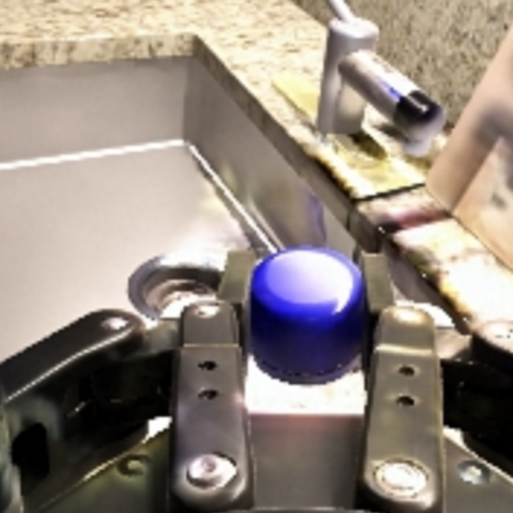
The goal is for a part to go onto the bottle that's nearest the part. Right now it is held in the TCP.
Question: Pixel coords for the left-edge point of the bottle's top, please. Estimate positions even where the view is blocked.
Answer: [248, 376]

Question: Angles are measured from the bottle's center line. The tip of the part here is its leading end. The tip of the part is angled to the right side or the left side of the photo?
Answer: It is angled to the right side.

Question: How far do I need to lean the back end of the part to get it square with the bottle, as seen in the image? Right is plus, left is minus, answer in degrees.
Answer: 7.6°

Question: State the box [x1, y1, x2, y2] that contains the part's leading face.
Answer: [249, 306, 363, 387]

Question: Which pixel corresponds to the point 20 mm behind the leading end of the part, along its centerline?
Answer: [305, 287]

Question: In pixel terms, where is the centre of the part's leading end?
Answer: [306, 344]

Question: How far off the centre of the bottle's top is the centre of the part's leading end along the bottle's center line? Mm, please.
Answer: 11.5 mm

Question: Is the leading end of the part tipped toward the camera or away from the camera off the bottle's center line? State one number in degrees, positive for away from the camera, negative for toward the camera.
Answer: -0.1

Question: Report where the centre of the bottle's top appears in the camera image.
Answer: [294, 384]

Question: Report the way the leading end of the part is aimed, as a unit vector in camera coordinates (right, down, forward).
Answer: [0.01, 0.83, 0.56]

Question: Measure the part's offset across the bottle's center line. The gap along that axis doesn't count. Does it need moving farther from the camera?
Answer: No.

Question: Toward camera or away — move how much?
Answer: 4.4 mm toward the camera.
